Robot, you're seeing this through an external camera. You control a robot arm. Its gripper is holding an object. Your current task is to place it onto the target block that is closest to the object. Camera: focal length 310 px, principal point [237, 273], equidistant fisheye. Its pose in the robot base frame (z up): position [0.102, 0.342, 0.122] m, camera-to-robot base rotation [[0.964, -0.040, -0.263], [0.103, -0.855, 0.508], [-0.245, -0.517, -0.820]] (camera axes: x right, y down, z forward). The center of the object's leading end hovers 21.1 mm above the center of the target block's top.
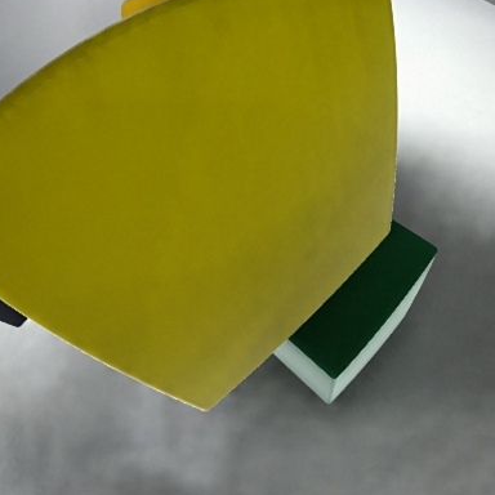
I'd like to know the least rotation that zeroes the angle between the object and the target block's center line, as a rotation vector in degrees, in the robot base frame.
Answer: [2, 3, 0]
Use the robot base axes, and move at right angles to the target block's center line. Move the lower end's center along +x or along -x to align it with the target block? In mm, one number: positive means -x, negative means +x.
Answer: -21.3
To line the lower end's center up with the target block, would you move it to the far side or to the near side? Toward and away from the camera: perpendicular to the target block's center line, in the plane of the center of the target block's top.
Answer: Far side
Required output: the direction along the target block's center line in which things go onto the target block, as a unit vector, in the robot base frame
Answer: [0.00, 0.00, -1.00]
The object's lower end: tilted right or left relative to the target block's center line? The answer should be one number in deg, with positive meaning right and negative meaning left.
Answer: 3
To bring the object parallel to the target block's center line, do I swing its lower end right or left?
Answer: Left
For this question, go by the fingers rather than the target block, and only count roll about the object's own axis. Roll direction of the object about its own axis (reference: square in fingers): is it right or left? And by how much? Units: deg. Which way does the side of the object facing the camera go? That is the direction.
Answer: 0°
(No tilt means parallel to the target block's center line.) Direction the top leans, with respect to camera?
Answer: Away from the camera.
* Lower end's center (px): [228, 249]
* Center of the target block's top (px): [325, 255]
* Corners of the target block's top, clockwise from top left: [207, 265], [314, 174], [440, 247], [335, 381]
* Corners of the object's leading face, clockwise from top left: [105, 264], [241, 155], [391, 232], [206, 414]
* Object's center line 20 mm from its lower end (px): [192, 179]
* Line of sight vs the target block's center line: 34°
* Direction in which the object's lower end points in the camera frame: [0.29, 0.55, 0.78]
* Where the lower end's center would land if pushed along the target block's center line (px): [249, 293]
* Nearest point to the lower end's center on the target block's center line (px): [324, 203]
